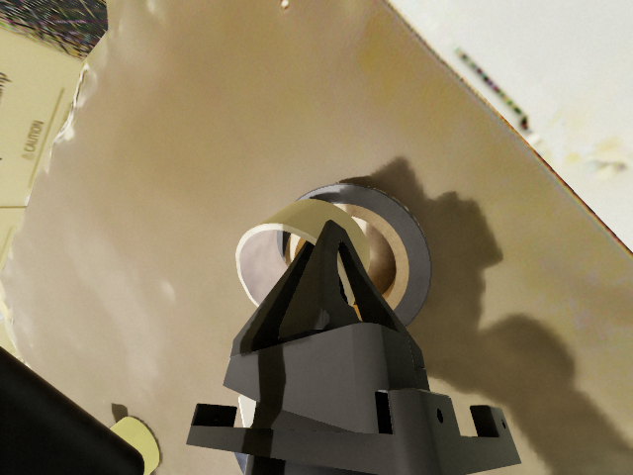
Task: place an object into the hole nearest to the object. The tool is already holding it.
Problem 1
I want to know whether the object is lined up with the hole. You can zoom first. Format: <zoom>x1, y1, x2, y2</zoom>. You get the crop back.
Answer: <zoom>180, 140, 450, 410</zoom>
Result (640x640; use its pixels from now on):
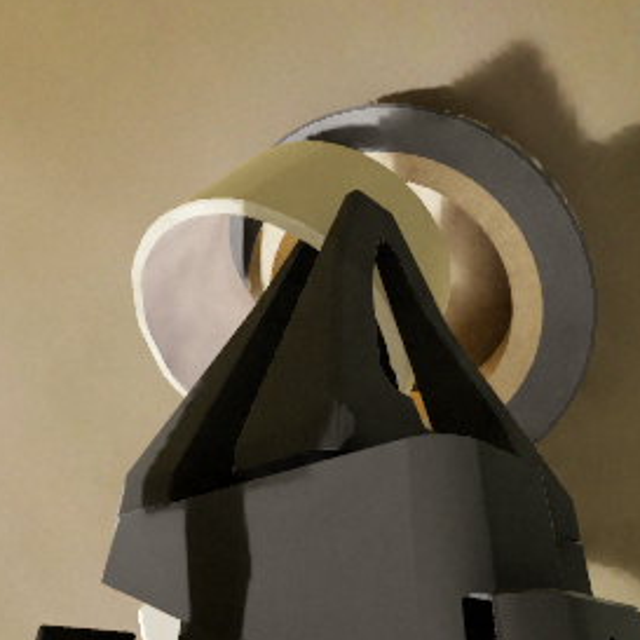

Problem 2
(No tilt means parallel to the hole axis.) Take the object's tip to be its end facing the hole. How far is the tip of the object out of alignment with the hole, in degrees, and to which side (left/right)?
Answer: 5 degrees, right

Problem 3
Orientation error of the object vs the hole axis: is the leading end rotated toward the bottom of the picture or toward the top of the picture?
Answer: up

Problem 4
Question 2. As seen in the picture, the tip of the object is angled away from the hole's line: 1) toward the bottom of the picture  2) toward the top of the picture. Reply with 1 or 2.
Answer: 2

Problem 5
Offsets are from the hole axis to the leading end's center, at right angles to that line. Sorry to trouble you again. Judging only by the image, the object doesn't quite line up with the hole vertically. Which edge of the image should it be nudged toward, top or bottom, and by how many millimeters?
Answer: Bottom, 17 mm

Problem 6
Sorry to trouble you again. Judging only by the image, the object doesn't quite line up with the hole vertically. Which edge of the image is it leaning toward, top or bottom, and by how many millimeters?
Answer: Top, 17 mm

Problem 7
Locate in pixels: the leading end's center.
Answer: [326, 261]

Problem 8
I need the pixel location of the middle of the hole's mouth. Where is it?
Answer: [382, 303]

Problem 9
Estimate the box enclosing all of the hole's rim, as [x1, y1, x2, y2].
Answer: [269, 179, 512, 419]

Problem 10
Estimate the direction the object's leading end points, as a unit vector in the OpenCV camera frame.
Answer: [0.41, -0.43, 0.80]

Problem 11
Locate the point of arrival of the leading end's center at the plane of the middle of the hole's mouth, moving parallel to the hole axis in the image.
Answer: [339, 253]
